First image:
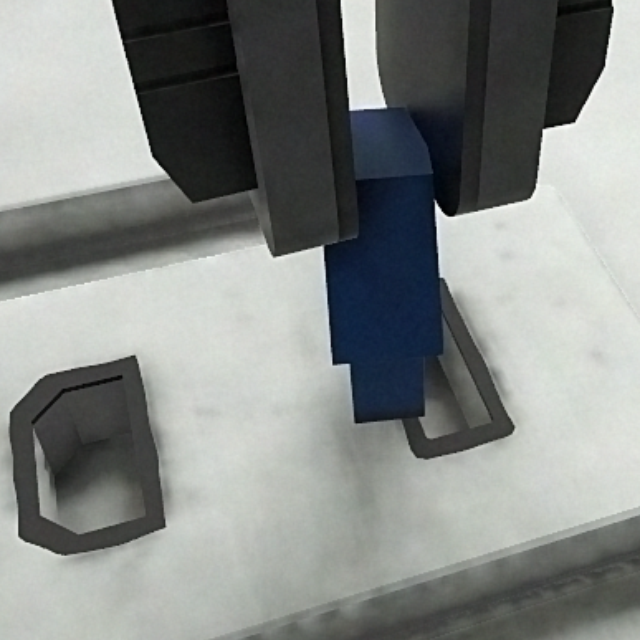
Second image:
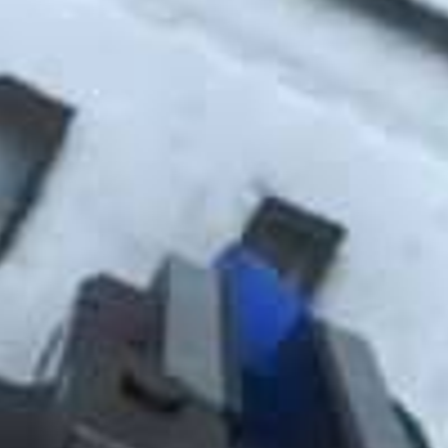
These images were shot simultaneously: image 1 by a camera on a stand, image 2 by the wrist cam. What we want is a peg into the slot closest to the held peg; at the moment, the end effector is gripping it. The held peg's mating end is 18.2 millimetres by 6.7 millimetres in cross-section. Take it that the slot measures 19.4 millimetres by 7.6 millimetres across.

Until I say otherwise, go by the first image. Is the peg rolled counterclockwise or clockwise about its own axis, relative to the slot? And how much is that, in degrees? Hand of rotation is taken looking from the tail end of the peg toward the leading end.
11.5 degrees clockwise
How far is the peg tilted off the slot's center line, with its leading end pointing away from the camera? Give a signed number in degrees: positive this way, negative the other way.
-1.1
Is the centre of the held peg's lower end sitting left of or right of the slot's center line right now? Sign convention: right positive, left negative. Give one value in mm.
-5
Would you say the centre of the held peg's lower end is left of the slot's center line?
yes
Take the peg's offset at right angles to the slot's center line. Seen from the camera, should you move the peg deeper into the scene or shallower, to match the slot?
Deeper
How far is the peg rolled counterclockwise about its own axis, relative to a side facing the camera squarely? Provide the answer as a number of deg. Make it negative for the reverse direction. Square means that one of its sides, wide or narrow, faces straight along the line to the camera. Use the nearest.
+3.2
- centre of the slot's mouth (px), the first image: [431, 363]
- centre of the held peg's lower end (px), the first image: [381, 348]
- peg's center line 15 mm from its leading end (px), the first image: [376, 238]
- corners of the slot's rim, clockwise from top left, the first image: [373, 309], [436, 294], [496, 422], [426, 441]
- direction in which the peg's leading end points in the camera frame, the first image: [-0.02, 0.72, 0.69]
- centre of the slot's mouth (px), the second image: [261, 296]
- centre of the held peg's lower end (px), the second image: [205, 315]
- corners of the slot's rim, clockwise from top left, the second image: [270, 215], [326, 241], [252, 375], [197, 350]
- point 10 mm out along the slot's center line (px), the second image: [266, 325]
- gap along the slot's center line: 8 mm
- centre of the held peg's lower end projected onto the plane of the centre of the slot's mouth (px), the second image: [204, 294]
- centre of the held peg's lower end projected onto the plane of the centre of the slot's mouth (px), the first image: [382, 396]
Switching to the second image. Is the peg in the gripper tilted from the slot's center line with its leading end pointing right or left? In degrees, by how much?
0.5 degrees left
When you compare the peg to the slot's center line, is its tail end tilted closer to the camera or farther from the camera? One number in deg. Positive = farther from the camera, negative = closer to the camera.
-1.1
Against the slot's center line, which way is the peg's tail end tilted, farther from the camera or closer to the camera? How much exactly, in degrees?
1.1 degrees closer
